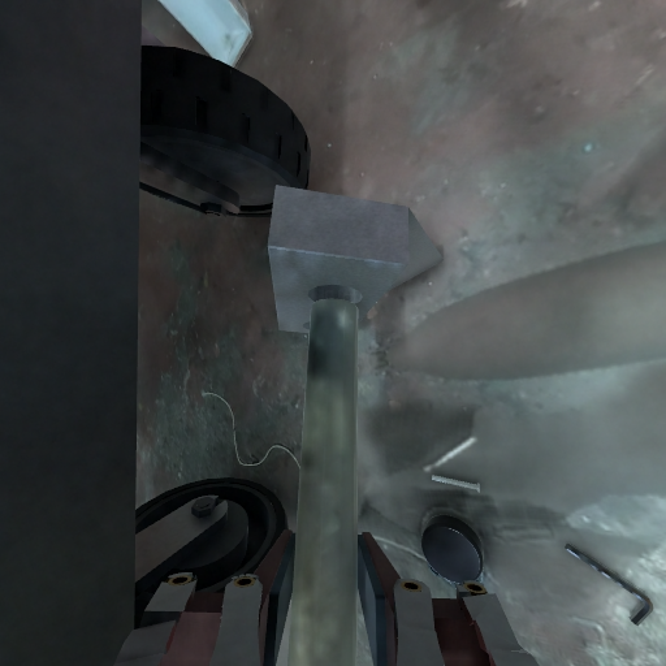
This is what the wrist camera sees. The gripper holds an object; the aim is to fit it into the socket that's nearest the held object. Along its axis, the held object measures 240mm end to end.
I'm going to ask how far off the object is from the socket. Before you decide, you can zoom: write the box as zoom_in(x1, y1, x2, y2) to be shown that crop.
zoom_in(200, 240, 450, 490)
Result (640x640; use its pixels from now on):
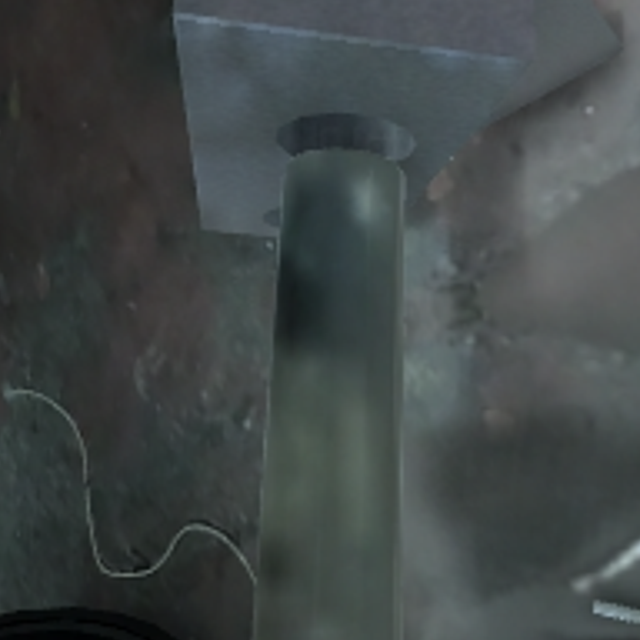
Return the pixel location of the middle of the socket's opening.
(345, 143)
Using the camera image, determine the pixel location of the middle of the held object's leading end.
(344, 167)
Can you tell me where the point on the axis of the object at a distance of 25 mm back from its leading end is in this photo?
(337, 274)
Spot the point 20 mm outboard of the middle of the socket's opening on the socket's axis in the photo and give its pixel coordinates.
(340, 229)
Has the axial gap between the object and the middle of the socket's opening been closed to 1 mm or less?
no
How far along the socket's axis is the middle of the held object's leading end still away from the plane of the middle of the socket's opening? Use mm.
3.5 mm
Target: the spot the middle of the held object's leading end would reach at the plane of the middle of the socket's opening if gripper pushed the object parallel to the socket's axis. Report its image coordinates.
(344, 153)
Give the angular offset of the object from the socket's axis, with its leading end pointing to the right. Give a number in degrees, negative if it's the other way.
0
